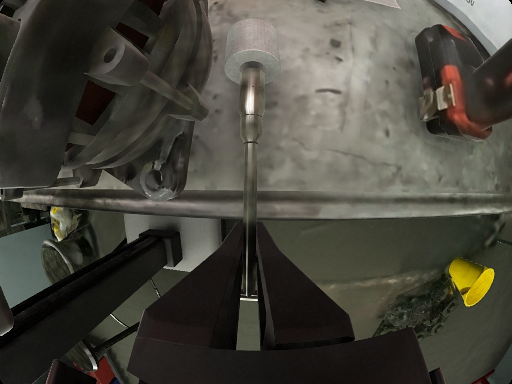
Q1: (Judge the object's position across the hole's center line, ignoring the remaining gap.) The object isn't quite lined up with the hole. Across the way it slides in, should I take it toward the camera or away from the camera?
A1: toward
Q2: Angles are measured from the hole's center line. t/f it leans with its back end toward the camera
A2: false
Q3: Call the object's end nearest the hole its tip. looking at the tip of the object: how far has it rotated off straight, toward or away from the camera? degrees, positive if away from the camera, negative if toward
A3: -8°
